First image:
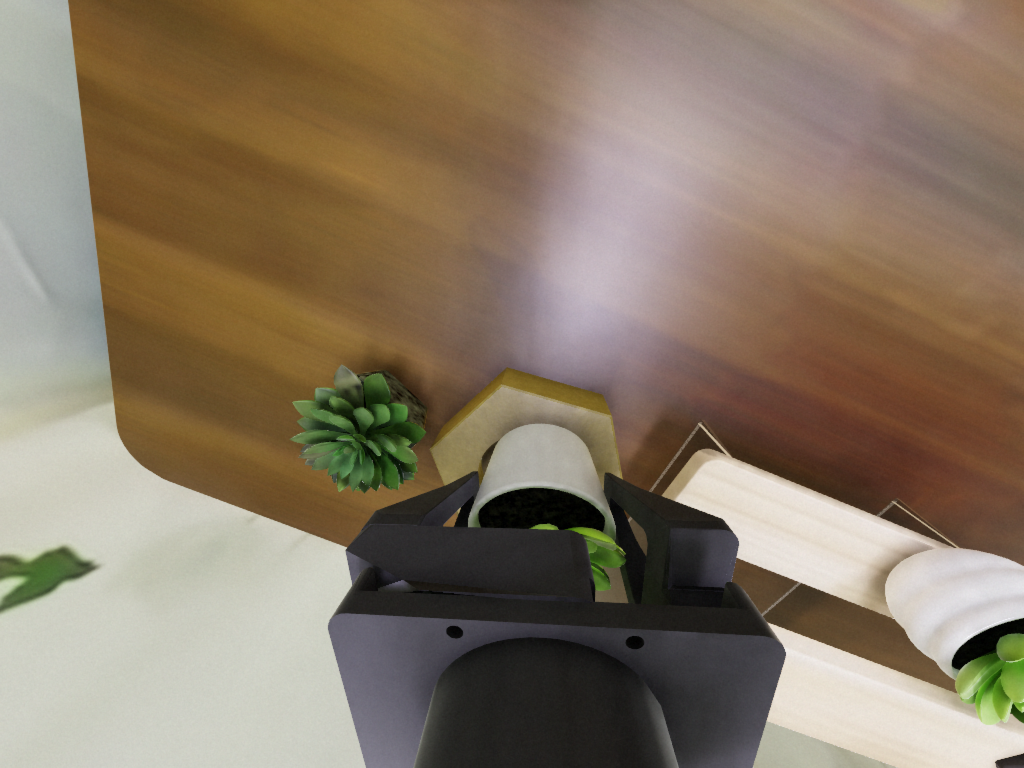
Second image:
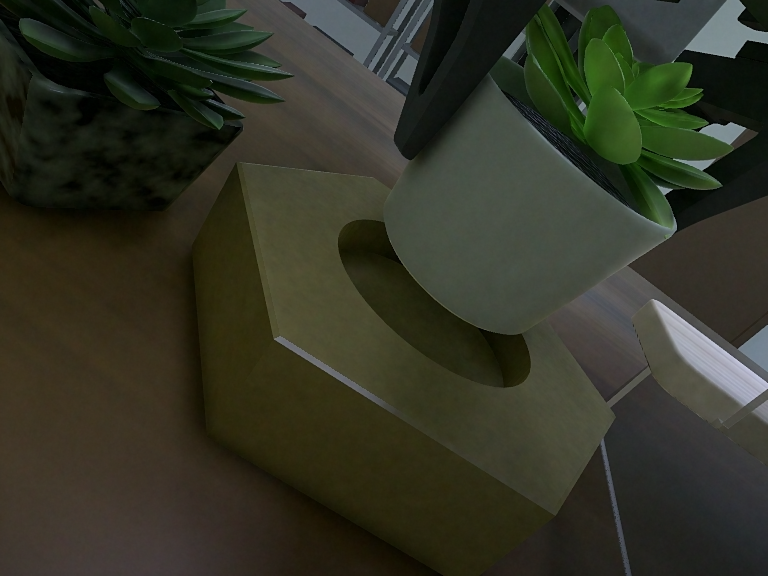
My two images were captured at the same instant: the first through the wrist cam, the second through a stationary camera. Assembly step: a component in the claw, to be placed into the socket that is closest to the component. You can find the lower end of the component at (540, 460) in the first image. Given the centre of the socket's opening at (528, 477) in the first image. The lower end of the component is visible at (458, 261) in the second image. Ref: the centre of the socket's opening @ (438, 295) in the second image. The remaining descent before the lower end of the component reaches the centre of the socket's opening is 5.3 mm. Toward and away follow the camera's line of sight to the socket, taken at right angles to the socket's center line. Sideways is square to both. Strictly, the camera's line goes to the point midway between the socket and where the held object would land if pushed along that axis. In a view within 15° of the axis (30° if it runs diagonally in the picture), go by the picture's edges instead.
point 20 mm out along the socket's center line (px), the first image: (527, 499)
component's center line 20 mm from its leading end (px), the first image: (540, 486)
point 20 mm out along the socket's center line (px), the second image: (481, 243)
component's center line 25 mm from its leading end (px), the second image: (512, 204)
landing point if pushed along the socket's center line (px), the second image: (448, 273)
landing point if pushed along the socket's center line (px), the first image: (541, 455)

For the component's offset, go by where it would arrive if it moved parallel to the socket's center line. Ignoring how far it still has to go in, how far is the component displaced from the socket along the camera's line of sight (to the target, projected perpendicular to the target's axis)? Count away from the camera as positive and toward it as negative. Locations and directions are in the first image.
-18 mm

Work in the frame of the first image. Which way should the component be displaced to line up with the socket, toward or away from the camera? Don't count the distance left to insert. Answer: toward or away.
away

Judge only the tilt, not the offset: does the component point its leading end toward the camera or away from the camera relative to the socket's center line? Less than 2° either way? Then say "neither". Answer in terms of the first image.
toward

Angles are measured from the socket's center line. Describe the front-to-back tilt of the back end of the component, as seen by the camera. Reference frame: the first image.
Leaning away from the camera

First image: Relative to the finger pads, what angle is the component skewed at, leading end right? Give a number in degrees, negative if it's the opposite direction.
1.0
